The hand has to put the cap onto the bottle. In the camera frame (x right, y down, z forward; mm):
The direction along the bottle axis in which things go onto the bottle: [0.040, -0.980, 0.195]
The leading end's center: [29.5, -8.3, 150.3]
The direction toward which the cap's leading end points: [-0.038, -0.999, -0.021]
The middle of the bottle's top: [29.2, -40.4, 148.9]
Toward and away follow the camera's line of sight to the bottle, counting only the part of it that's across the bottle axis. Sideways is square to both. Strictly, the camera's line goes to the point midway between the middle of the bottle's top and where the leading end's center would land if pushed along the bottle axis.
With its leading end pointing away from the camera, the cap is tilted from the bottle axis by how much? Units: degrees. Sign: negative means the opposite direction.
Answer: -13

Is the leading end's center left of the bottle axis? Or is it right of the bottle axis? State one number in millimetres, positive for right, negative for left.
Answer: 0.1

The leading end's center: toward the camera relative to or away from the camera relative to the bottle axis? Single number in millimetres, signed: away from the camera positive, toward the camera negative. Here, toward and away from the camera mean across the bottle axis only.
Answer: 7.7

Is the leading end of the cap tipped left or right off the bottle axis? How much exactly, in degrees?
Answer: Left, 2°
